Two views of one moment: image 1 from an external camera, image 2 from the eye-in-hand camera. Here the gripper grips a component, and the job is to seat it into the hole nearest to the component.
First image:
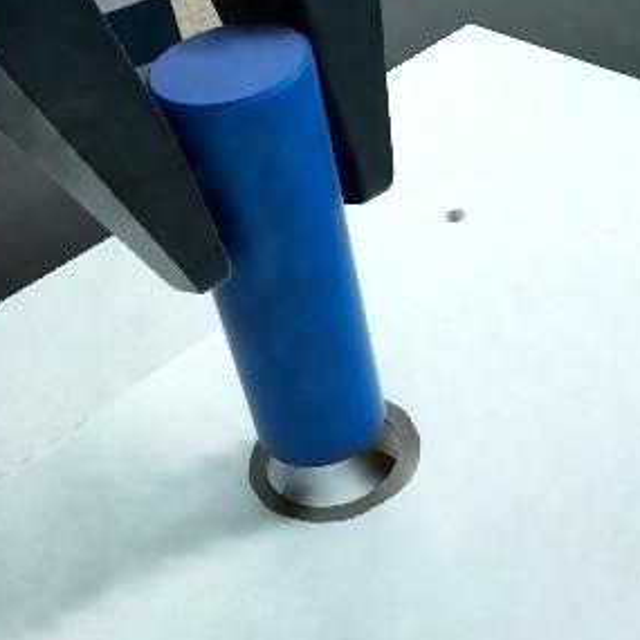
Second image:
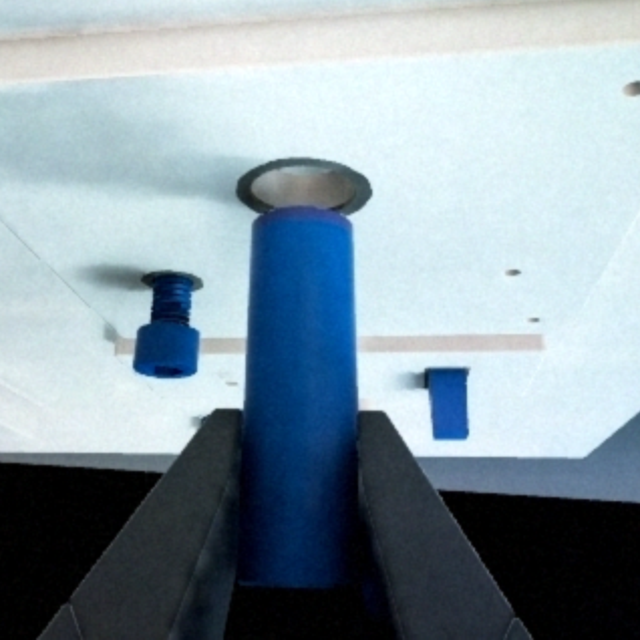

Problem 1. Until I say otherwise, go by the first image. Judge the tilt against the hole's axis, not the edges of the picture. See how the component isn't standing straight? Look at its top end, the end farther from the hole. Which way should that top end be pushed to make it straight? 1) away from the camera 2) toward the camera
1
